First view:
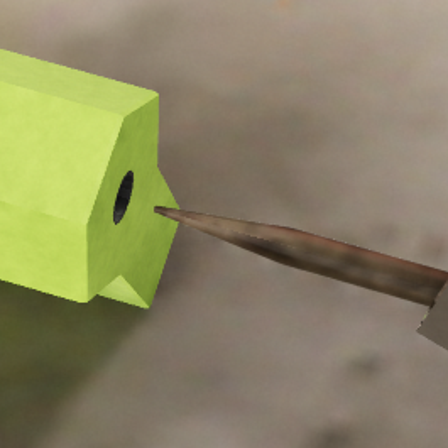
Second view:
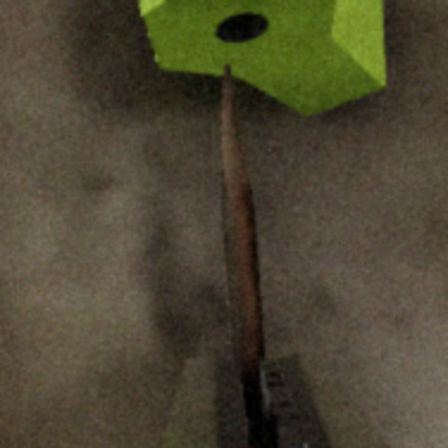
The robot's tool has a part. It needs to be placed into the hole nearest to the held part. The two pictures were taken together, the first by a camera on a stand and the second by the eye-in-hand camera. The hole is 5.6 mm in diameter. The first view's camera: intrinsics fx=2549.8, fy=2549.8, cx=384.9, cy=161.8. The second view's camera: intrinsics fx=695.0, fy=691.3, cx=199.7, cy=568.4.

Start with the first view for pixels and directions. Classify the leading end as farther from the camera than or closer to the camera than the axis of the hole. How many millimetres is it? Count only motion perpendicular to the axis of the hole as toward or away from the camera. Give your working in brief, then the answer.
The first view: leading end at (154, 208), hole at (123, 197)
The second view: leading end at (226, 65), hole at (241, 28)
Let g be the gap along the axis, d the offset away from the first view's camera, and s the offset downward in the first view
s ≈ 0.3 mm
In the first view it looks 3.8 mm out along the axis: 0.97 g + 0.25 d = 3.8
In the second view it looks -2.2 mm across the axis (right is positive): 0.66 d - 0.75 s = -2.2
Solving: g = 4.7 mm, d = -3.0 mm
Answer: Closer, 3.0 mm
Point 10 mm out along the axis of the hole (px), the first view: (205, 220)
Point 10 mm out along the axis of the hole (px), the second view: (248, 118)
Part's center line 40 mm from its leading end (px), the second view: (252, 402)
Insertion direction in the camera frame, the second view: [-0.10, -0.97, -0.21]
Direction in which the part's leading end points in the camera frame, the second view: [-0.09, -0.98, -0.20]
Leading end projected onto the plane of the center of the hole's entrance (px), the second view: (223, 22)
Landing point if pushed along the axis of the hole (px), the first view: (116, 197)
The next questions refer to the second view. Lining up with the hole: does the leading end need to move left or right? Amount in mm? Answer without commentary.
Right, 2.2 mm
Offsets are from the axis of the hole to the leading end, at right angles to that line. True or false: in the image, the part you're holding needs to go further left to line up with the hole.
False
